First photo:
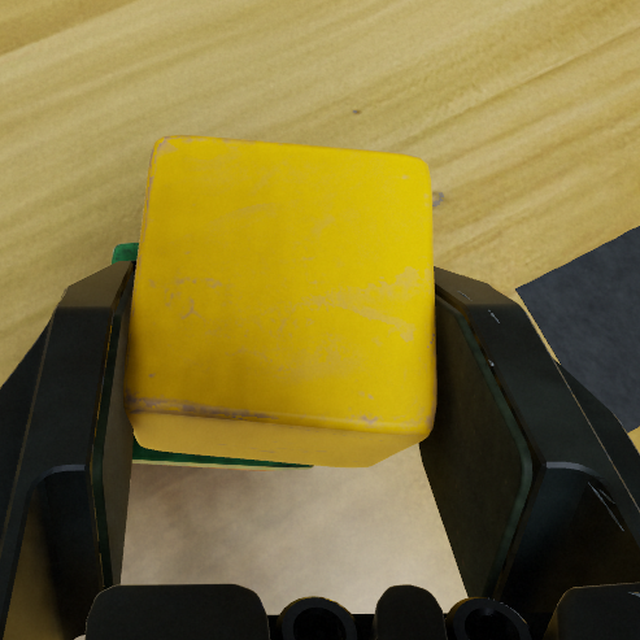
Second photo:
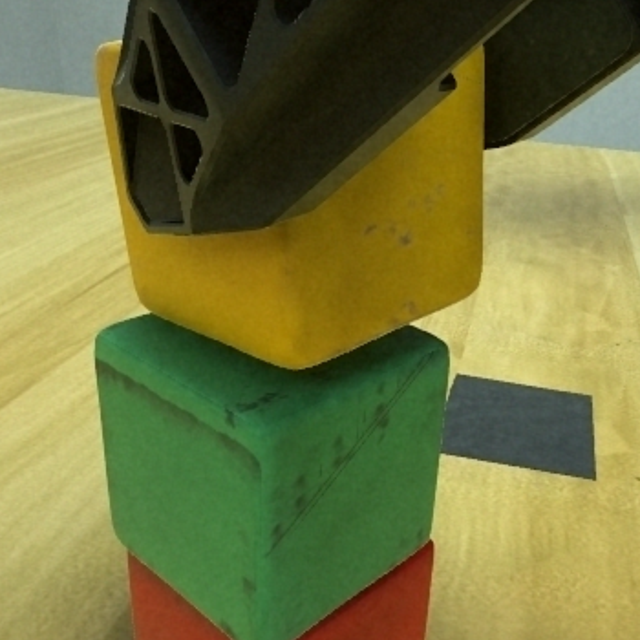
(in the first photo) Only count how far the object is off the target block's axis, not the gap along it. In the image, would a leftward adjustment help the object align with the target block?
Yes
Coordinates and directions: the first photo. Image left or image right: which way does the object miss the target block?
Image right
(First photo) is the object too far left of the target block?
no
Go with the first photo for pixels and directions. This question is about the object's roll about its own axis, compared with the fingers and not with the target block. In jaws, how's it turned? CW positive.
+6°
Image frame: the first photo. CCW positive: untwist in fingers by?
+6°
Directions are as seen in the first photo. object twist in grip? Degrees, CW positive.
+6°
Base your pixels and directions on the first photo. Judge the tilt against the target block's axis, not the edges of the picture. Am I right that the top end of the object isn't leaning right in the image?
Yes
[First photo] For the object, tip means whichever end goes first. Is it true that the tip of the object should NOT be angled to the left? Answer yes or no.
no
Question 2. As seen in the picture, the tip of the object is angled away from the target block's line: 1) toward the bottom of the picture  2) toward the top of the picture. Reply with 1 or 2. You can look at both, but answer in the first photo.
1
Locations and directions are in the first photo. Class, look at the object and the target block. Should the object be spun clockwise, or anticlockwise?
anticlockwise
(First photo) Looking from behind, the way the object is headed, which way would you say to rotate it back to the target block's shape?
Counterclockwise.
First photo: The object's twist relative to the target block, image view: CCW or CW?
CW
